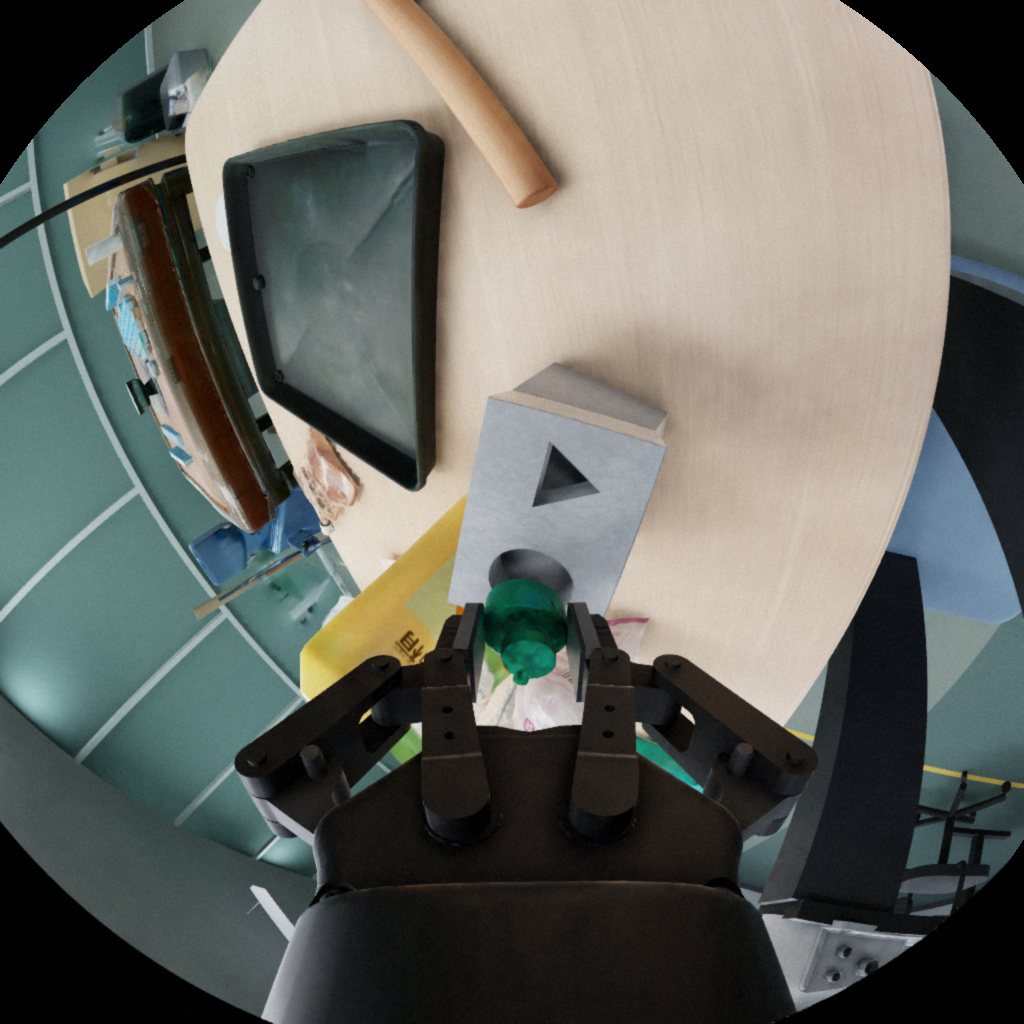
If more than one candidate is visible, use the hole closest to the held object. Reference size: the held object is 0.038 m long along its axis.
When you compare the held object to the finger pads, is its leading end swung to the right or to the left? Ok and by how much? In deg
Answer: Left, 1 deg
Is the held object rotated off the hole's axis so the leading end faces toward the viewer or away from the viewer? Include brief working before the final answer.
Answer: Leading end at [525, 609]
30 mm back along its center line: [528, 650]
If it were straight, that would be at [510, 651]
The difference has a component of 5.9 px toward the viewer
At about 2.02 px/mm, that's 5.9 / 2.02 = 2.9 mm
Its back end leans asin(2.9 / 30) = 6° that way, so its leading end points away from the viewer
=> Away
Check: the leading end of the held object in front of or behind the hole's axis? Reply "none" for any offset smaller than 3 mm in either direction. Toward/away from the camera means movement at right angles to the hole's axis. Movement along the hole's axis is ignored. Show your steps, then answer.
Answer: Leading end at [525, 609], hole at [530, 583]
Gap along the axis ≈ 13.9 mm
Pushed straight in, it lands at [531, 593]
Its miss has a component of 9.0 px away from the viewer
Scale that way ≈ 1.85 px/mm
Offset = 9.0 / 1.85 = 4.9 mm
=> Behind
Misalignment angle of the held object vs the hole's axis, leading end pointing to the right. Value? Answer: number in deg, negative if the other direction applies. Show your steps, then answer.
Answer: Leading end at [525, 609]
30 mm back along its center line: [528, 650]
If it were straight, that would be at [510, 651]
The difference has a component of 16.3 px to the right
At about 2.68 px/mm, that's 16.3 / 2.68 = 6.1 mm
Its back end leans asin(6.1 / 30) = 12° that way, so its leading end points to the left
=> -12
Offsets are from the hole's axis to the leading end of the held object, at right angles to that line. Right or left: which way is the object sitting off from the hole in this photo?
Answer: right
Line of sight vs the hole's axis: 31 deg
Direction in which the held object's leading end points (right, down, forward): [-0.01, -0.31, 0.95]
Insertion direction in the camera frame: [0.22, -0.33, 0.92]
